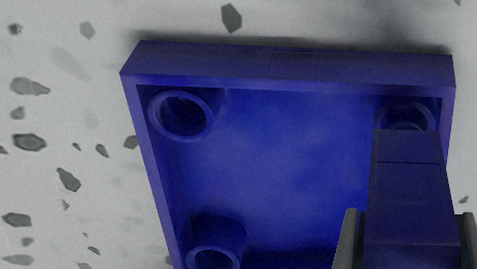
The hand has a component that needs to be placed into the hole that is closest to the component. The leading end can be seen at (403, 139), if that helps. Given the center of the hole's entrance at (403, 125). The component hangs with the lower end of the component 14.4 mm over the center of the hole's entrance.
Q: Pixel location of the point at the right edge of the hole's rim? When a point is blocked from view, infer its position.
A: (428, 125)

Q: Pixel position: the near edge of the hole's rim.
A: (403, 105)

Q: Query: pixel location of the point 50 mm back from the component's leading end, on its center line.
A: (405, 182)

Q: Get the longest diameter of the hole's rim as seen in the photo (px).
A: 48 px

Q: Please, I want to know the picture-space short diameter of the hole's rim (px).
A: 38 px

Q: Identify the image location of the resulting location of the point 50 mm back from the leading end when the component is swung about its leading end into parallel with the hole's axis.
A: (404, 210)

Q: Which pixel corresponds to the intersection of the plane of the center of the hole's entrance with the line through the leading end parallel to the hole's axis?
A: (403, 122)

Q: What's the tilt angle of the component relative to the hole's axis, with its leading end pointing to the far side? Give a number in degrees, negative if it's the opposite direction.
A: 16.8

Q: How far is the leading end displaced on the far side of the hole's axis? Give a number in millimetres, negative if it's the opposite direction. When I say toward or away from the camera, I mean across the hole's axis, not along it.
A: -2

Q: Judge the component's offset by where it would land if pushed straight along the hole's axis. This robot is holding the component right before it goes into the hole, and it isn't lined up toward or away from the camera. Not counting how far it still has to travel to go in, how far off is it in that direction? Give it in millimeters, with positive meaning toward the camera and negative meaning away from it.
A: +2 mm
